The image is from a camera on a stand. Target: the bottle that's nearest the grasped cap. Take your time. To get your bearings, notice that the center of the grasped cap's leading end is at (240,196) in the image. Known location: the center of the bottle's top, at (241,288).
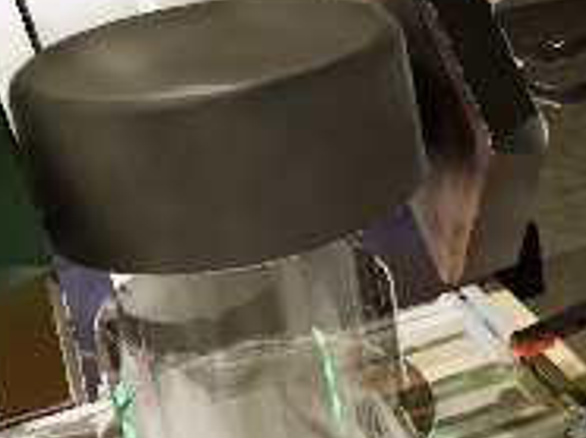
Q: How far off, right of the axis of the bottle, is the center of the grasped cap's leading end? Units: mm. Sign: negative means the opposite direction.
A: 1.5
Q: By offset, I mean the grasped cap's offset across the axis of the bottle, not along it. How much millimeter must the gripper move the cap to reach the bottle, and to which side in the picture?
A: 1.5 mm to the left
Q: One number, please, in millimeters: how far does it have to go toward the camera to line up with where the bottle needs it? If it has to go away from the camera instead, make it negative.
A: -2.8 mm
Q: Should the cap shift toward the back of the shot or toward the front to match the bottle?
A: Toward the back
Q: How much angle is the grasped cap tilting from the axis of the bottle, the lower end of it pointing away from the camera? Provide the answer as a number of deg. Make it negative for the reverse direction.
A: -0.5
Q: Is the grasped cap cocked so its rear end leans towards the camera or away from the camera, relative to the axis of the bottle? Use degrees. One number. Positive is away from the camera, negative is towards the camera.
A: 0.5
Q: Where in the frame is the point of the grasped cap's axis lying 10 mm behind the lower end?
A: (214,77)
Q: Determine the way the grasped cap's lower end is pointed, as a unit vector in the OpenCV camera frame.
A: [0.08, 0.89, 0.45]
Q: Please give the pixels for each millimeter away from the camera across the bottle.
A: 4.9
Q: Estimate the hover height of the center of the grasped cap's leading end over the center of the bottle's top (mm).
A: 9.2
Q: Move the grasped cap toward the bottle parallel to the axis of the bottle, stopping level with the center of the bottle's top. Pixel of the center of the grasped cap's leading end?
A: (261,297)
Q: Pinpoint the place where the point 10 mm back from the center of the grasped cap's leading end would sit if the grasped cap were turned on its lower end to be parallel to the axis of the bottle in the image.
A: (215,77)
